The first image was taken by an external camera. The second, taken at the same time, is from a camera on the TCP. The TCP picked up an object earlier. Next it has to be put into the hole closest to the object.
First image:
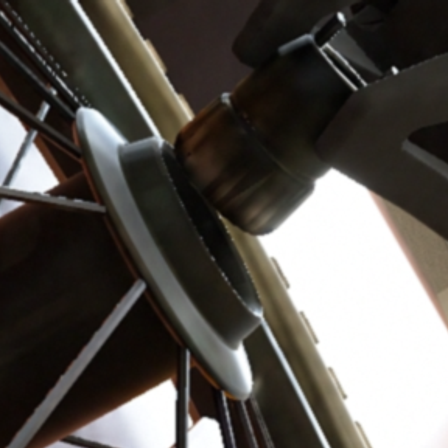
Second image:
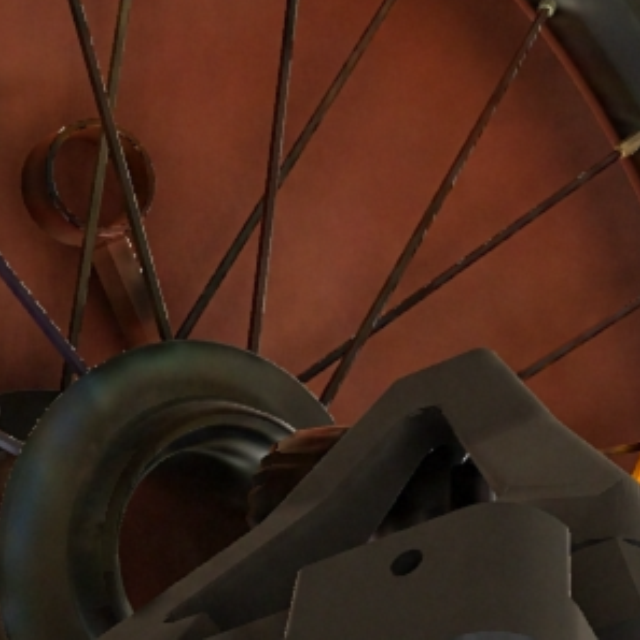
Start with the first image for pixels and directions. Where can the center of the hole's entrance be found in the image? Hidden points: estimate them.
[211, 228]
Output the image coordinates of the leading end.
[216, 191]
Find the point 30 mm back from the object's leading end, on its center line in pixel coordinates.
[340, 73]
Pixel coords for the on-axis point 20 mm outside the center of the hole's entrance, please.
[309, 173]
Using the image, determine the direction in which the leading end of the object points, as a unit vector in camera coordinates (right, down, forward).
[-0.72, 0.66, 0.21]
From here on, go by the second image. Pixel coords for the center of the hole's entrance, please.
[235, 546]
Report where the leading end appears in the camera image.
[298, 518]
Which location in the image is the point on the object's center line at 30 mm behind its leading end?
[478, 497]
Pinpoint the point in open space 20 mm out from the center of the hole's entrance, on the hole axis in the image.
[318, 537]
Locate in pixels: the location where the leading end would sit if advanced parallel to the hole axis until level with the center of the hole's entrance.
[279, 521]
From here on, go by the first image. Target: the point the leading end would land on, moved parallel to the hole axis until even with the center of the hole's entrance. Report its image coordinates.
[192, 204]
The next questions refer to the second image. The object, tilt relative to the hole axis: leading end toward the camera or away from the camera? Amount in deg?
toward, 16°
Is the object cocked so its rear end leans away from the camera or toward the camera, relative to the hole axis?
away
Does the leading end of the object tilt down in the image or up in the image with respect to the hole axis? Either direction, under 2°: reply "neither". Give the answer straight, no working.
neither
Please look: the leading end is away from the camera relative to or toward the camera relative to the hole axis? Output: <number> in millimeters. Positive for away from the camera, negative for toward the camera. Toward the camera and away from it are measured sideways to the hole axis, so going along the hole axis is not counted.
7.3
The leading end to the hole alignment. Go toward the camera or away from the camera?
toward
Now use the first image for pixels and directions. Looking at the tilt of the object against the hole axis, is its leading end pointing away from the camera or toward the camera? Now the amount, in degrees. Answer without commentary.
away, 8°
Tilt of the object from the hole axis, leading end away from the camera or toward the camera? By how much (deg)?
away, 8°
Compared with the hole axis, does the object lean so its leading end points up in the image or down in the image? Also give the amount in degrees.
down, 14°
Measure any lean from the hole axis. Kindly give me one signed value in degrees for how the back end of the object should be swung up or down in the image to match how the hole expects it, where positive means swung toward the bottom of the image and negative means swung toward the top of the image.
+14°
